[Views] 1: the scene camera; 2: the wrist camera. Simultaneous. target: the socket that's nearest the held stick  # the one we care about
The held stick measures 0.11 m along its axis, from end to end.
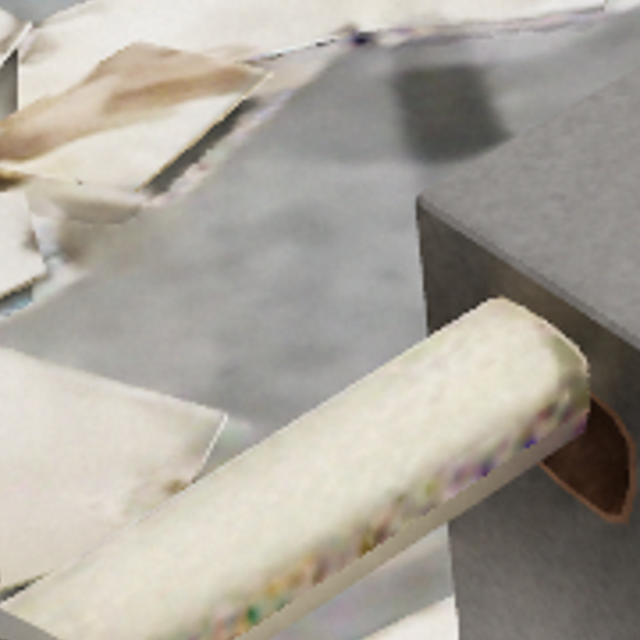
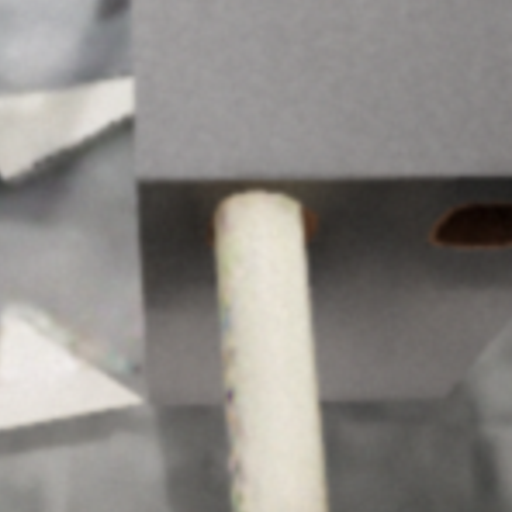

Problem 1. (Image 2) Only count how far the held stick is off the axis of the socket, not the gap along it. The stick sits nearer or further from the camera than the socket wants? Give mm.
Nearer, 7 mm.
